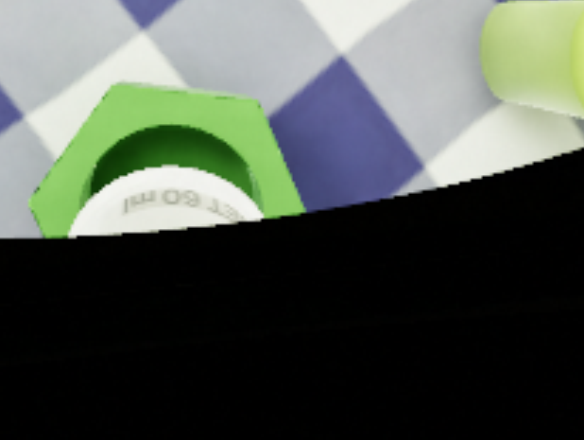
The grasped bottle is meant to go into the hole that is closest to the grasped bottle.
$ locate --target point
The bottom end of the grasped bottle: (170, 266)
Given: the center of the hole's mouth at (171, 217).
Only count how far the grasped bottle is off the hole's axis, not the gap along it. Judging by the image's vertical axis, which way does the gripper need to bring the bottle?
Up

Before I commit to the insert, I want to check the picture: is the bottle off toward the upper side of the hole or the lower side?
It's off toward the lower side in the picture.

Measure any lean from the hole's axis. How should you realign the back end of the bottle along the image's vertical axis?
Tilt it up

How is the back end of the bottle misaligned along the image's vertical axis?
Tilted down
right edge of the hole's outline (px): (264, 218)
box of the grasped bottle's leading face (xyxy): [64, 166, 276, 359]
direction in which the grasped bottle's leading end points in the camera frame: [-0.01, -0.49, 0.87]
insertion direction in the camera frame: [0.01, -0.27, 0.96]

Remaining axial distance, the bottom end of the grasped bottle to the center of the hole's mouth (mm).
Can't tell exactly from nearly end-on: roughly 19 to 47 mm. A side view would help.
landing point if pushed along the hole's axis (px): (170, 237)
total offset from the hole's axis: 4.8 mm
